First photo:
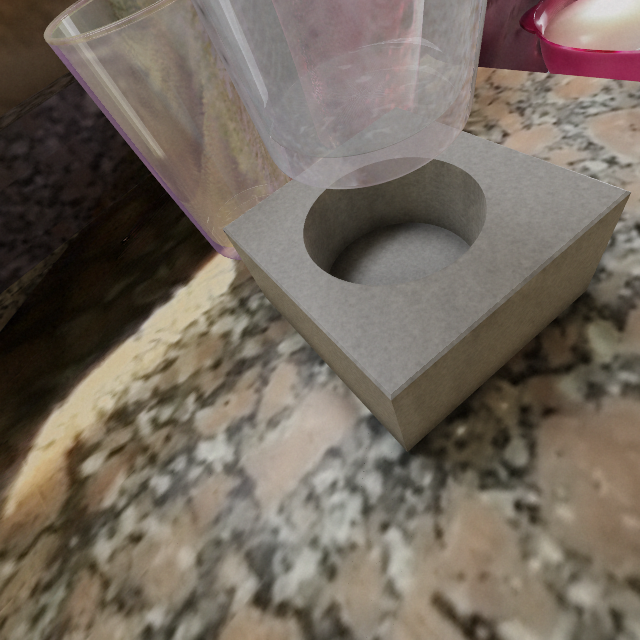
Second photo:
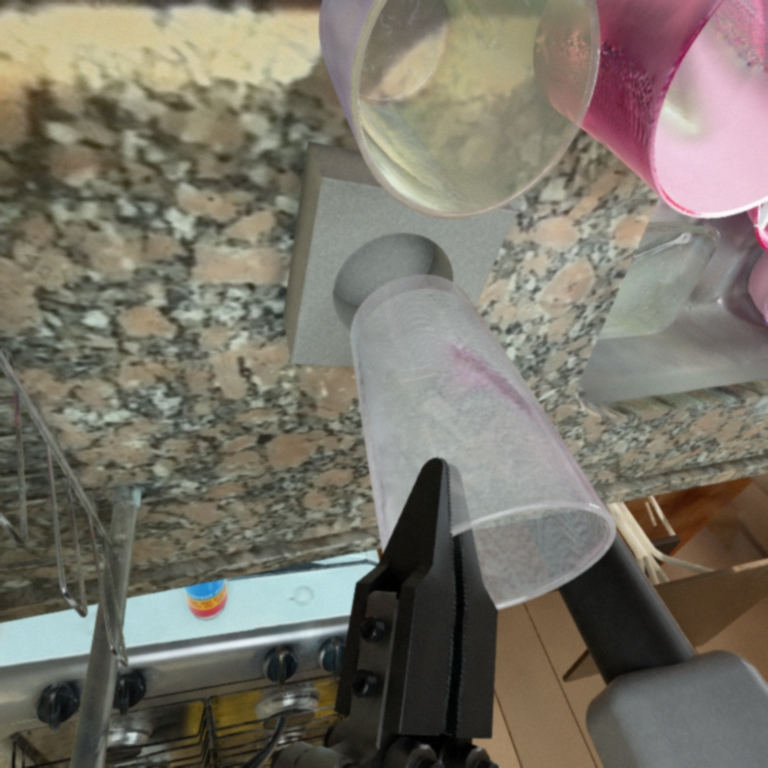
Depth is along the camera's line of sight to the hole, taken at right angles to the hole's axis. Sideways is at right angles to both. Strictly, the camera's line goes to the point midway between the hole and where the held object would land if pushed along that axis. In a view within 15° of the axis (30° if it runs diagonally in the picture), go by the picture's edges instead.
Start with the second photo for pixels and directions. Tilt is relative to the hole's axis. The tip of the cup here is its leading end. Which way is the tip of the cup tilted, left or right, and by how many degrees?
Right, 3 degrees
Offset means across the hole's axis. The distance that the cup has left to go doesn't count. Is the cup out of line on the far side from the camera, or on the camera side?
On the camera side, 3 mm.
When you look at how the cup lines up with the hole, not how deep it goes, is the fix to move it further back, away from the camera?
Yes
